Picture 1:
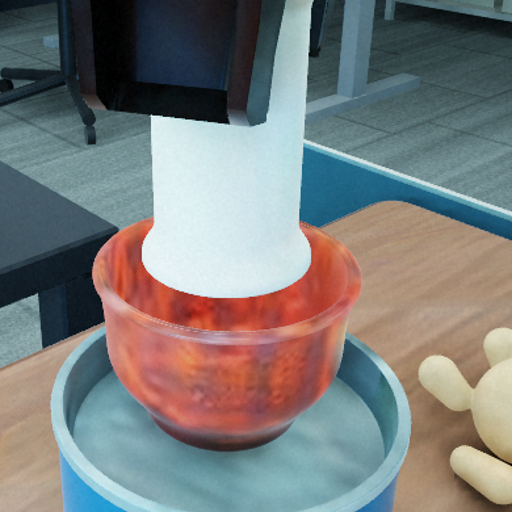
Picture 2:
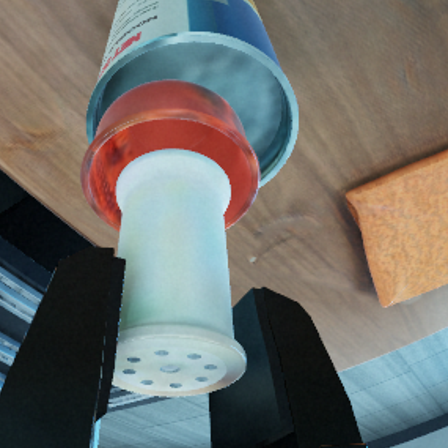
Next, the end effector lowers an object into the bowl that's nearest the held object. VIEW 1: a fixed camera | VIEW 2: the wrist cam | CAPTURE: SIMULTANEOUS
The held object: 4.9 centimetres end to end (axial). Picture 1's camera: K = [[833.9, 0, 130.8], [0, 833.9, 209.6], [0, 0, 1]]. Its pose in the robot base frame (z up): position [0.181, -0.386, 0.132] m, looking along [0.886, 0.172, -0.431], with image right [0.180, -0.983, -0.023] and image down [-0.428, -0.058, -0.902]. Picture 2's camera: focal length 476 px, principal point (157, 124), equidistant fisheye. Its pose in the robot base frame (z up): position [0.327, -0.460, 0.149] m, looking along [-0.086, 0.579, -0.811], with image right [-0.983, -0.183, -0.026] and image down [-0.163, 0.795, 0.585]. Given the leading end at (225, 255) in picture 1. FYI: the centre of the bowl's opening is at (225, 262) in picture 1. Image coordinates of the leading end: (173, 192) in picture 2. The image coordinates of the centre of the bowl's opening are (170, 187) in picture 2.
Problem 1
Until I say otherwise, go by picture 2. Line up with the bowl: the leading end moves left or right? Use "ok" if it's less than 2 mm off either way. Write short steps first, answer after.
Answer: Leading end at (173, 192), bowl at (170, 187)
Gap along the axis ≈ 1.8 mm
Pushed straight in, it lands at (173, 187)
Its miss has a component of 3.1 px right
Scale that way ≈ 3.86 px/mm
Offset = 3.1 / 3.86 = 0.8 mm
So: ok
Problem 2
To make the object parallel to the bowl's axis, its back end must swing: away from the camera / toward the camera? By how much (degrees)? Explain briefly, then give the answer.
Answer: Leading end at (173, 192)
30 mm back along its center line: (171, 290)
If it were straight, that would be at (172, 289)
The difference has a component of 1.2 px away from the camera
At about 2.61 px/mm, that's 1.2 / 2.61 = 0.5 mm
Its back end leans asin(0.5 / 30) = 1° that way, so its leading end points toward the camera
So: 1° toward
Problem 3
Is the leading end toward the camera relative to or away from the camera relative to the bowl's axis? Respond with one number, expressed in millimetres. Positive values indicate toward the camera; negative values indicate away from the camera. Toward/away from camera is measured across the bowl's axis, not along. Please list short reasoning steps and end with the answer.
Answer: Picture 2: leading end at (173, 192), bowl at (170, 187)
Picture 1: leading end at (225, 255), bowl at (225, 262)
Let g be the gap along the axis, d the offset away from picture 2's camera, and s the offset to the right in picture 2
s ≈ 0.8 mm
In picture 2 it looks 1.3 mm out along the axis: 0.69 g + 0.73 d = 1.3
In picture 1 it looks 1.2 mm out along the axis: 0.87 g - 0.07 d - 0.48 s = 1.2
Solving: g = 1.8 mm, d = 0.1 mm
So: -0.1
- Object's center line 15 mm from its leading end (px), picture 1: (226, 176)
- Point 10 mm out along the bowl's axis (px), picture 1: (226, 211)
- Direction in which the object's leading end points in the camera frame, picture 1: [0.04, 0.91, 0.42]
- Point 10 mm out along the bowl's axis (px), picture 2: (169, 215)
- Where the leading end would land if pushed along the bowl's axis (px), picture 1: (225, 264)
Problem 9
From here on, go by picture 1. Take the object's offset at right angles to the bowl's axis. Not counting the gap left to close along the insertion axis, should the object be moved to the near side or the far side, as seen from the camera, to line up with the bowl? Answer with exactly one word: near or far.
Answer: far
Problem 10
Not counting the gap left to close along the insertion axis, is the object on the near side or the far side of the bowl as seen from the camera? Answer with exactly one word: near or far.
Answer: near
